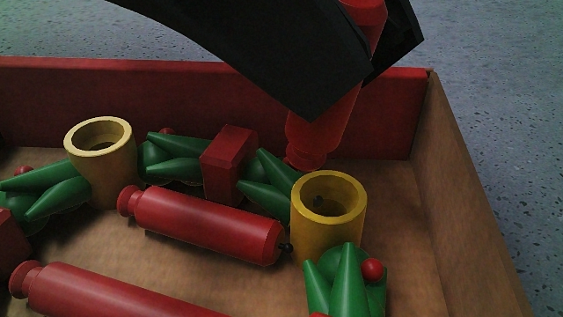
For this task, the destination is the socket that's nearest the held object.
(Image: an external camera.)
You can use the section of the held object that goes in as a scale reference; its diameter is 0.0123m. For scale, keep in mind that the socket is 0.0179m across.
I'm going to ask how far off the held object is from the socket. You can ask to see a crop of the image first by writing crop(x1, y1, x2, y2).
crop(220, 90, 400, 270)
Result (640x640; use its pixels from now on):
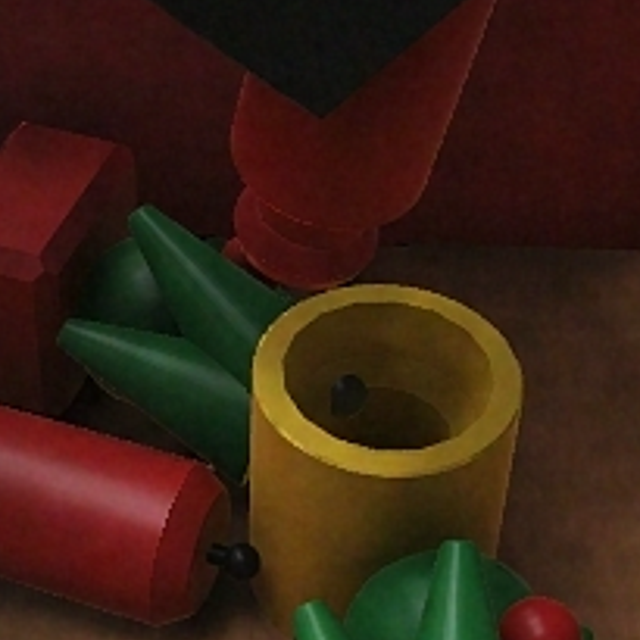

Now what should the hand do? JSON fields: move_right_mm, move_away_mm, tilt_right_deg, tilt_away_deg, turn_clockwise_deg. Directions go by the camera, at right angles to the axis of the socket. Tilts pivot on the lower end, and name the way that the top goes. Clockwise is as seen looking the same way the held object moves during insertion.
{"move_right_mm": 8.2, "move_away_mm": -1.0, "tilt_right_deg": -11, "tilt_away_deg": 6, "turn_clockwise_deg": 0}
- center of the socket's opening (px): (387, 372)
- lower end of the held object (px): (301, 240)
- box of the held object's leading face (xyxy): [230, 188, 371, 296]
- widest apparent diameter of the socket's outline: 209 px
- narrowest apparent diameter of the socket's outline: 146 px
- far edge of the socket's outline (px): (390, 301)
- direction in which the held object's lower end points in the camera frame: [-0.17, 0.67, 0.73]
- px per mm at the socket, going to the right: 11.3
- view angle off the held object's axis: 44°
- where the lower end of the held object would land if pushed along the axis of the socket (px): (296, 357)
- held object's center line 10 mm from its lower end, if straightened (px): (305, 145)
